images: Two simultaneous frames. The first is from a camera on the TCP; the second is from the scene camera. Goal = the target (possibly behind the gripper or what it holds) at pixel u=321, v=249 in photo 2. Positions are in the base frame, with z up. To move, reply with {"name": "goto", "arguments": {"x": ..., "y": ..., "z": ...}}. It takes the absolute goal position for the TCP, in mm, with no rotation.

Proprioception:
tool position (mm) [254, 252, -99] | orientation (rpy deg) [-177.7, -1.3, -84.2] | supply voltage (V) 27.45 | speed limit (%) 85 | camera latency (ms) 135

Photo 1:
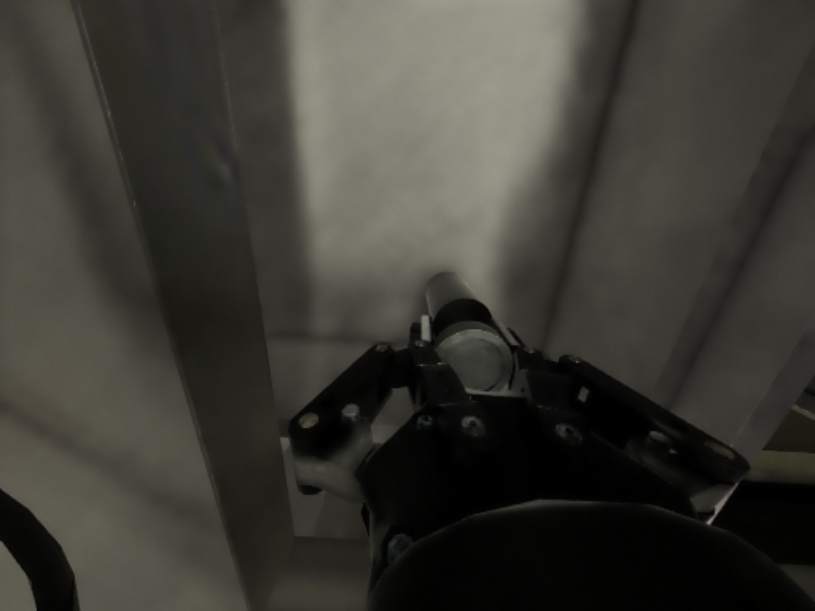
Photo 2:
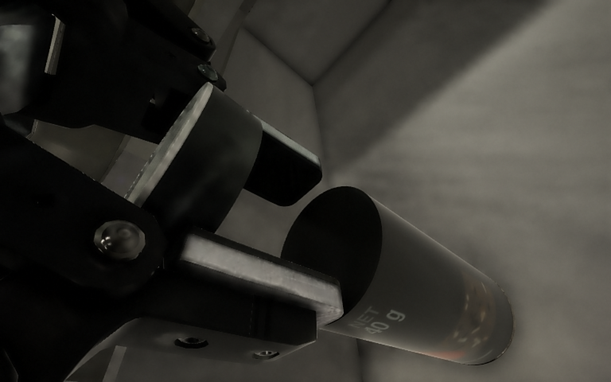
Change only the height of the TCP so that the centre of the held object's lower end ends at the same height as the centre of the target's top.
{"name": "goto", "arguments": {"x": 254, "y": 252, "z": -134}}
